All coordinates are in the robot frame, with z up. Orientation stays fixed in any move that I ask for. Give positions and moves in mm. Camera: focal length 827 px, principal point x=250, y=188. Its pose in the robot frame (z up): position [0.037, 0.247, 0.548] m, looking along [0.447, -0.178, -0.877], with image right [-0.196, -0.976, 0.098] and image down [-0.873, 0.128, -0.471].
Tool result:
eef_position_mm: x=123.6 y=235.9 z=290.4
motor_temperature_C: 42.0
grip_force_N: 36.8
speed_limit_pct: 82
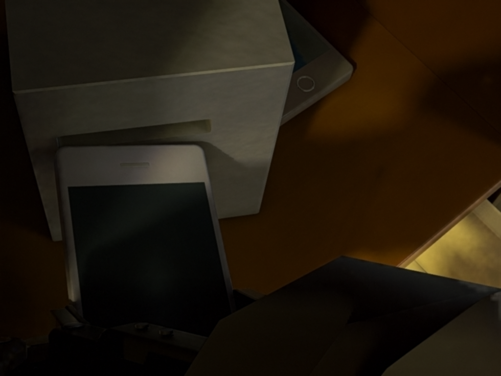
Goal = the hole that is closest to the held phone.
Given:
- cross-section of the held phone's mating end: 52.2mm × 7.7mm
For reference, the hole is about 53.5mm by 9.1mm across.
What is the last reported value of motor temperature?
42.0 C
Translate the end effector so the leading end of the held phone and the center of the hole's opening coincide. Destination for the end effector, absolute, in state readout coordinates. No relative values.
x=127.1 y=233.4 z=294.1
